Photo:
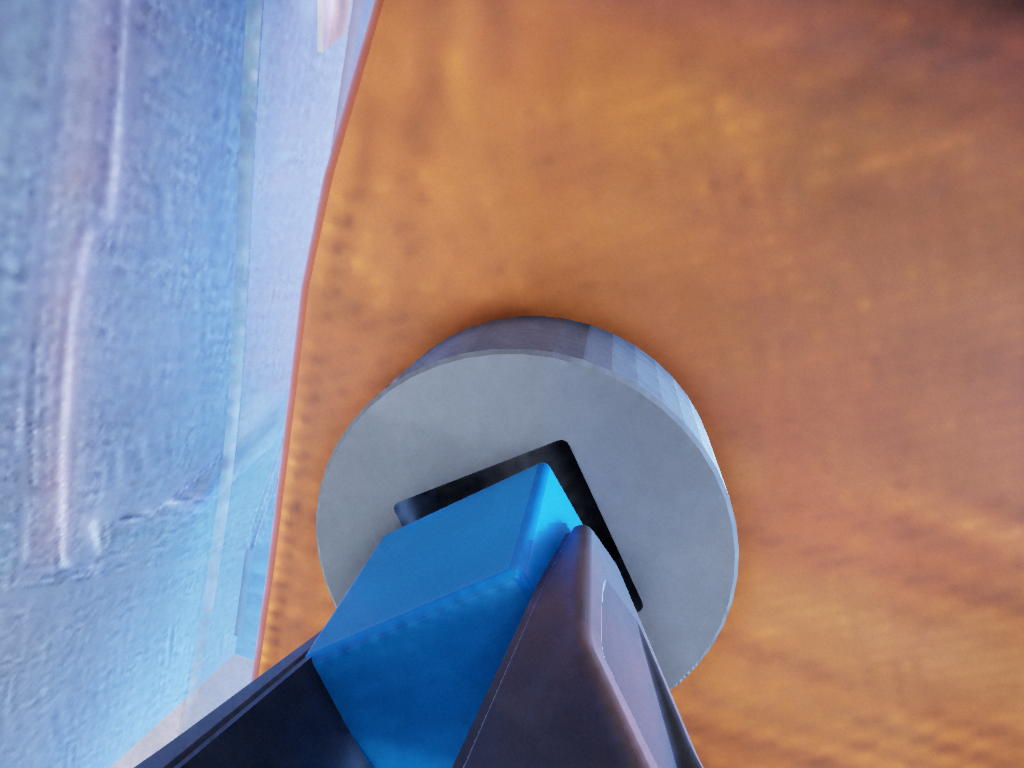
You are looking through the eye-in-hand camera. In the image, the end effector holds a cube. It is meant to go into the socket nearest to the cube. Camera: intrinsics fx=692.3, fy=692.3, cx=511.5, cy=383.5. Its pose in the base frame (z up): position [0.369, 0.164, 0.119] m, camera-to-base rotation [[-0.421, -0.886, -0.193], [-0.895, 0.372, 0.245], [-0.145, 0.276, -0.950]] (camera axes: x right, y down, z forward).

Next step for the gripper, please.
Roll the cube 4 degrees clockwise, as seen from its back end. Shift the cube 2.3 mm nearer to the camera. Then push it straight in.
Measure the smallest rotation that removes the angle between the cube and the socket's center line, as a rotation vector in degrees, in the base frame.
[0, 0, 0]
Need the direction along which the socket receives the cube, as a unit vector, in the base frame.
[0.00, 0.00, -1.00]
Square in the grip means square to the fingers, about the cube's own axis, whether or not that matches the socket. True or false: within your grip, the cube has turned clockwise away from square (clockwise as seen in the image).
False
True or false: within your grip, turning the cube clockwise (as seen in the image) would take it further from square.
False
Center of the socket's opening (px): (517, 557)
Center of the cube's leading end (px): (510, 578)
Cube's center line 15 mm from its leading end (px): (492, 642)
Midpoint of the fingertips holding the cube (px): (484, 579)
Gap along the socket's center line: 2.6 mm
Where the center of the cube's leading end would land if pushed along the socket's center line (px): (512, 569)
